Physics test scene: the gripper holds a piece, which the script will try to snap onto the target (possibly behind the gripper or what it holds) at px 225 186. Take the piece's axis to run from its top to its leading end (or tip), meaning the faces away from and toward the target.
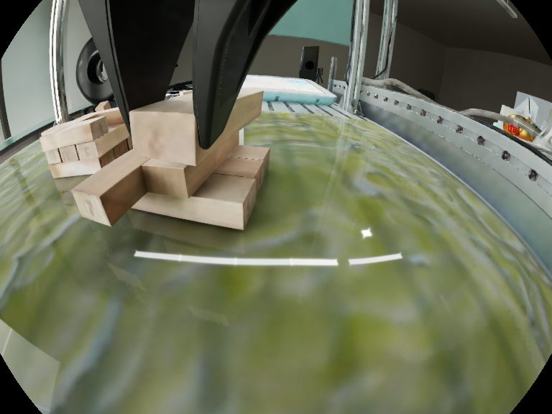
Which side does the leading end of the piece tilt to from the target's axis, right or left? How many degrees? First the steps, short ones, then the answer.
Leading end at [213, 127]
10 mm back along its center line: [214, 105]
If it were straight, that would be at [213, 105]
The difference has a component of 1.5 px right
At about 2.37 px/mm, that's 1.5 / 2.37 = 0.6 mm
Its top leans asin(0.6 / 10) = 3° that way, so its leading end points left
Answer: Left, 3 degrees

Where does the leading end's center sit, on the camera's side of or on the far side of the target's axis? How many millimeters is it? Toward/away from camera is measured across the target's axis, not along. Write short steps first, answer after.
Leading end at [213, 127], target at [225, 186]
Gap along the axis ≈ 28.1 mm
Pushed straight on, it lands at [217, 183]
Its miss has a component of 3.7 px away from the camera
Scale that way ≈ 1.01 px/mm
Offset = 3.7 / 1.01 = 3.7 mm
Answer: Far side, 3.7 mm

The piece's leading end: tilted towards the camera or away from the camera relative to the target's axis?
Away
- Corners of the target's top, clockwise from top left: [212, 172], [257, 178], [243, 204], [190, 196]
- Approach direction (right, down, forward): [-0.07, 0.82, 0.57]
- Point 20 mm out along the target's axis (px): [223, 146]
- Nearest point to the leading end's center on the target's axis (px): [223, 129]
